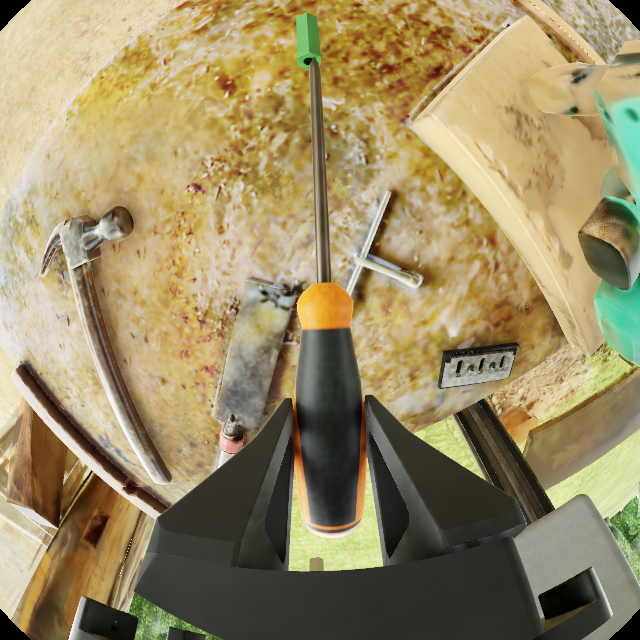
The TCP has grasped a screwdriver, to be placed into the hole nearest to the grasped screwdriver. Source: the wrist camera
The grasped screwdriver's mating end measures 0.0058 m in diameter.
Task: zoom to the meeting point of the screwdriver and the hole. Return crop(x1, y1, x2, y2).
crop(260, 10, 360, 110)
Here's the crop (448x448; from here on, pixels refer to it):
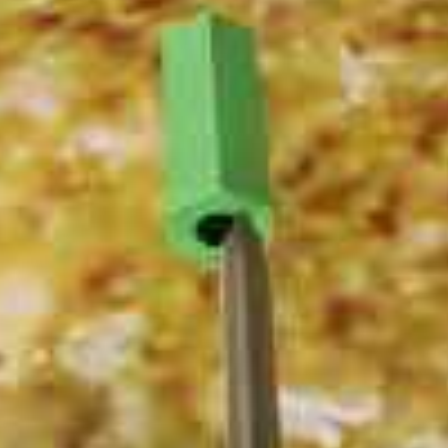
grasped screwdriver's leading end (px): [242, 213]
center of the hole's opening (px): [220, 230]
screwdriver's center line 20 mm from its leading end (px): [247, 316]
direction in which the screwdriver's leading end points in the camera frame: [-0.04, -1.00, -0.01]
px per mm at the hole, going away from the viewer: 5.5
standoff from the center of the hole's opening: 0.1 cm
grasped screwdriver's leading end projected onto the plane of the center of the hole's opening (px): [242, 206]
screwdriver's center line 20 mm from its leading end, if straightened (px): [250, 317]
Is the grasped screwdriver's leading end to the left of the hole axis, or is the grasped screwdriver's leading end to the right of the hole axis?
right
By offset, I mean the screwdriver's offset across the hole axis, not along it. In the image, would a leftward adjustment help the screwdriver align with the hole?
Yes
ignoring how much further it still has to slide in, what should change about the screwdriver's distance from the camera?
make it farther
